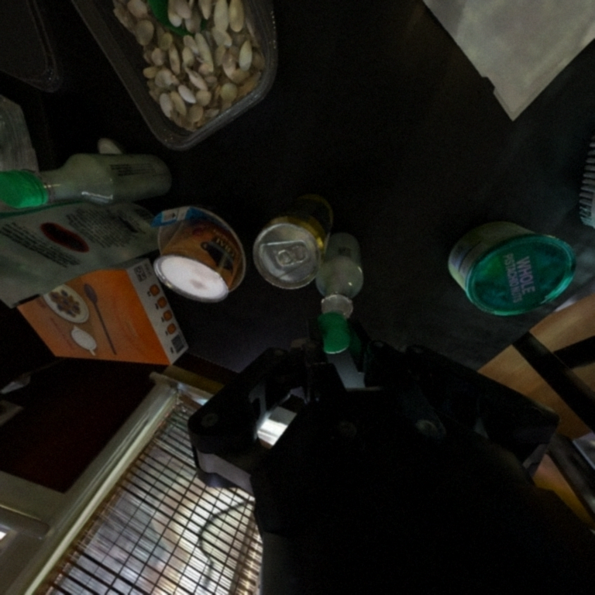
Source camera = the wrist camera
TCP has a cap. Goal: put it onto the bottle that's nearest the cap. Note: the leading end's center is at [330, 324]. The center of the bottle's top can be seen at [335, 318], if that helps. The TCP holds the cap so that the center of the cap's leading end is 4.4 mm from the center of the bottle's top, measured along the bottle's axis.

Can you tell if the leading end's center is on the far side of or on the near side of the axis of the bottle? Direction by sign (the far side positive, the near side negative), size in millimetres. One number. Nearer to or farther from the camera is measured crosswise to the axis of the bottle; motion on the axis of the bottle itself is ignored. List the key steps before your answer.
Leading end at [330, 324], bottle at [335, 318]
Gap along the axis ≈ 4.4 mm
Pushed straight on, it lands at [330, 321]
Its miss has a component of 2.9 px to the far side
Scale that way ≈ 1.03 px/mm
Offset = 2.9 / 1.03 = 2.8 mm
Final answer: 2.8
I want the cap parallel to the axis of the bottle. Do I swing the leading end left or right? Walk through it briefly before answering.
Leading end at [330, 324]
10 mm back along its center line: [332, 333]
If it were straight, that would be at [329, 332]
The difference has a component of 2.9 px right
At about 1.38 px/mm, that's 2.9 / 1.38 = 2.1 mm
Its tail end leans asin(2.1 / 10) = 12° that way, so its leading end points left
Final answer: Right
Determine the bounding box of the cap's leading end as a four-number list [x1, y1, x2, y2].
[314, 311, 346, 336]
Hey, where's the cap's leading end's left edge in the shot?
[314, 324]
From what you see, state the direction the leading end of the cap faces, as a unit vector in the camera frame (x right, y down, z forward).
[-0.02, -0.55, 0.83]
